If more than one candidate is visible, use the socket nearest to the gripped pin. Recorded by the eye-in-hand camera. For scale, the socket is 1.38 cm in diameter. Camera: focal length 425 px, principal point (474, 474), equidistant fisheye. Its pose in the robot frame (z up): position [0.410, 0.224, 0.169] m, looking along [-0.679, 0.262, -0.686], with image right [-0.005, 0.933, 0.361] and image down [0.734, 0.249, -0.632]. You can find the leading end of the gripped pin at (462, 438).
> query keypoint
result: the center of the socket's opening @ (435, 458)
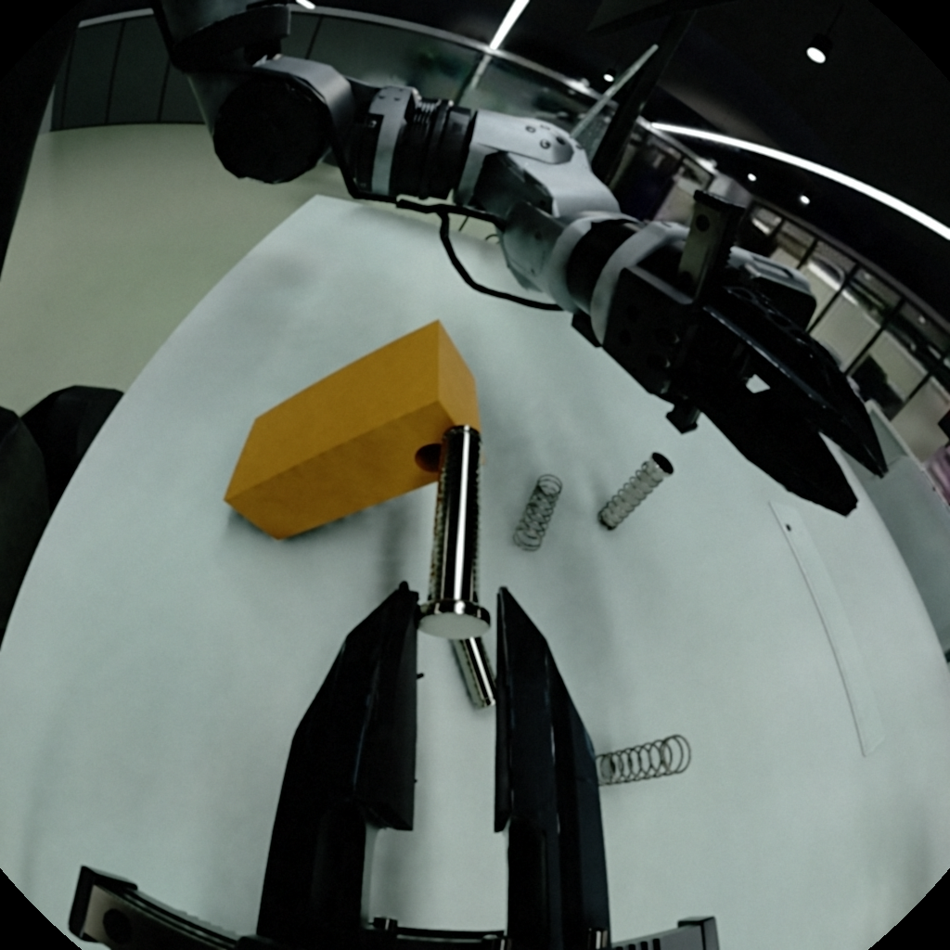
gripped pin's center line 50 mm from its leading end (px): (453, 594)
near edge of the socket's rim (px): (434, 443)
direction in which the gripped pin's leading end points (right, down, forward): [0.02, -0.76, 0.65]
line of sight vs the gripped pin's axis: 44.5 degrees
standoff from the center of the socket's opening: 6 mm
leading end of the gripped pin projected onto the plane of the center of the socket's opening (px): (461, 425)
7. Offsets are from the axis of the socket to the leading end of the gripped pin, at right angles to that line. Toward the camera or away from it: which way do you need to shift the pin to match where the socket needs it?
Away
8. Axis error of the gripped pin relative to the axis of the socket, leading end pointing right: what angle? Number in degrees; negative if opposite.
4.9
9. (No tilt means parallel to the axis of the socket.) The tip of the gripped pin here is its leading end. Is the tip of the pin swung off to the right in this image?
Yes.
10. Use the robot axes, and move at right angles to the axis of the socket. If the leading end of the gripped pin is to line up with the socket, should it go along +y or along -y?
-y
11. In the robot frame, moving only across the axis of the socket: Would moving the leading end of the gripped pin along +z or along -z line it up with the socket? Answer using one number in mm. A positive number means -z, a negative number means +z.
17
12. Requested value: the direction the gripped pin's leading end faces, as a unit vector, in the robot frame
[-1.00, 0.00, 0.04]
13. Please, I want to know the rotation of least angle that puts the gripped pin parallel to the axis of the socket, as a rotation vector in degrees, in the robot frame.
[0, -2, 4]
